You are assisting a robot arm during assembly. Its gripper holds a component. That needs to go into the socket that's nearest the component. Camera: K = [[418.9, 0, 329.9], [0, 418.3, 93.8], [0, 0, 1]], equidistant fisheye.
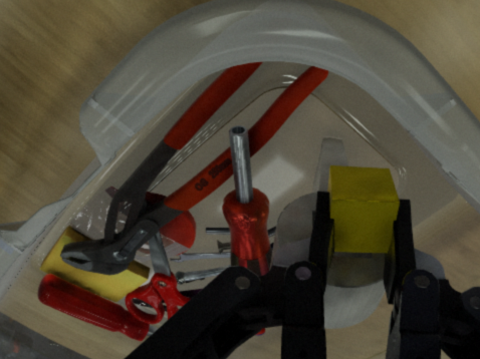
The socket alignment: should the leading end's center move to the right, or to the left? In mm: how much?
5.8 mm left
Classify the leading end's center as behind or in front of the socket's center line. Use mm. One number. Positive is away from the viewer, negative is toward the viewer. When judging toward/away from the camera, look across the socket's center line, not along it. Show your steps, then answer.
Leading end at (355, 233), socket at (341, 233)
Gap along the axis ≈ 12.7 mm
Pushed straight in, it lands at (349, 251)
Its miss has a component of 14.8 px toward the viewer
Scale that way ≈ 1.63 px/mm
Offset = 14.8 / 1.63 = 9.1 mm
Answer: -9.1
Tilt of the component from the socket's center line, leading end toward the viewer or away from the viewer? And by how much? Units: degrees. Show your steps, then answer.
Leading end at (355, 233)
20 mm back along its center line: (361, 193)
If it were straight, that would be at (367, 199)
The difference has a component of 4.5 px away from the viewer
At about 1.66 px/mm, that's 4.5 / 1.66 = 2.7 mm
Its tail end leans asin(2.7 / 20) = 8° that way, so its leading end points toward the viewer
Answer: 8° toward
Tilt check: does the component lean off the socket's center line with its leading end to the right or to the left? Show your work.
Leading end at (355, 233)
20 mm back along its center line: (361, 193)
If it were straight, that would be at (367, 199)
The difference has a component of 6.9 px to the left
At about 2.56 px/mm, that's 6.9 / 2.56 = 2.7 mm
Its tail end leans asin(2.7 / 20) = 8° that way, so its leading end points to the right
Answer: Right
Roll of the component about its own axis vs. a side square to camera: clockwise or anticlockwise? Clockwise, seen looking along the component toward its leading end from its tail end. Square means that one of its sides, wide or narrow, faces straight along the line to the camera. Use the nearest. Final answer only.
Anticlockwise
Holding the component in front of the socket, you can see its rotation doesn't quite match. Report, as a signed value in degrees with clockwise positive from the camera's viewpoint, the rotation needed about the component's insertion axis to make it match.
-2 degrees
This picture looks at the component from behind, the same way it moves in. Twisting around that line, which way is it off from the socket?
Clockwise.
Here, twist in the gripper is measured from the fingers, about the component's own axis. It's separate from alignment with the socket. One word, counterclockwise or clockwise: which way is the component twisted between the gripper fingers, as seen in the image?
counterclockwise
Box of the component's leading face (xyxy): [325, 214, 389, 253]
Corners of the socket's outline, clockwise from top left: (312, 210), (366, 215), (372, 258), (313, 254)
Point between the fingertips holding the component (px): (360, 214)
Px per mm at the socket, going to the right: 2.2
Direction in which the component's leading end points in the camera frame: [-0.09, 0.94, 0.33]
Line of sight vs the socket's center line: 43°
